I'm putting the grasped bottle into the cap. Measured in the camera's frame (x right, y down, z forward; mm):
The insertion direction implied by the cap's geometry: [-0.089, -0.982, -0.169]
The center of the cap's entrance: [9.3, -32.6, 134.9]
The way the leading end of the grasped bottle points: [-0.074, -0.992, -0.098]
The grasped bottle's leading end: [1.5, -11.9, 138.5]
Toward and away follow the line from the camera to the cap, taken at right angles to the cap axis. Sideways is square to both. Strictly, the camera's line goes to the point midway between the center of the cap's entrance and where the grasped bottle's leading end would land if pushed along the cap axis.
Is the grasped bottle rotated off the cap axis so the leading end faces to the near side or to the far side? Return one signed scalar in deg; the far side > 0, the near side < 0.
4
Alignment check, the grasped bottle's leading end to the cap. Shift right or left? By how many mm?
Right, 9.7 mm
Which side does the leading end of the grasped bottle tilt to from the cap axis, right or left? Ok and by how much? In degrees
Right, 1°
